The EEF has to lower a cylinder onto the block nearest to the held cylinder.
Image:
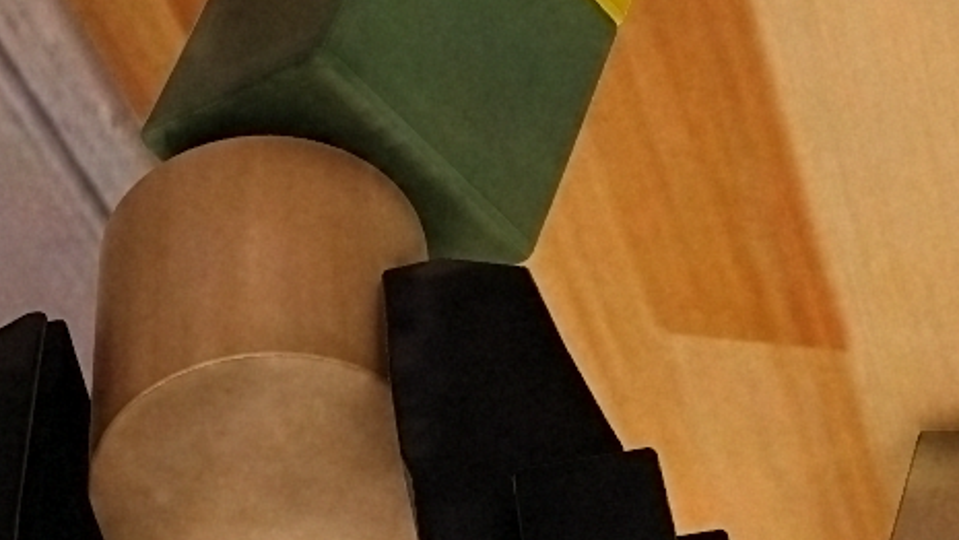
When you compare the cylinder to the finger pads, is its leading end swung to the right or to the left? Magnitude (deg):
0°
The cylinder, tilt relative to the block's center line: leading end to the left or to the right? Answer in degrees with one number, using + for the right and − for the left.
-17
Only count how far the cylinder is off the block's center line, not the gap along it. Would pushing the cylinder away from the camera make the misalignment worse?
Yes
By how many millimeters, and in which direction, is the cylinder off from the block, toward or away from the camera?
1.2 mm away from the camera
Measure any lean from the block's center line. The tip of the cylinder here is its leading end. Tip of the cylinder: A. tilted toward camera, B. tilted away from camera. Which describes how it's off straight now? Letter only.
B
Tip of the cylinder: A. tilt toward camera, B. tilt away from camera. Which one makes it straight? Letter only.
A
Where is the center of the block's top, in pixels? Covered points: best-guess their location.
[328, 203]
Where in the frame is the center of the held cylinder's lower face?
[263, 267]
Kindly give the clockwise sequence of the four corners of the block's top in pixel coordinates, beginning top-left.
[125, 139], [316, 60], [536, 268], [338, 324]
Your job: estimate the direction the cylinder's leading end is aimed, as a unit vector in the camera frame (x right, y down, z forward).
[-0.06, -0.66, 0.75]
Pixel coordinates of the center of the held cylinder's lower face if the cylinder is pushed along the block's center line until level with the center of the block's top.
[296, 196]
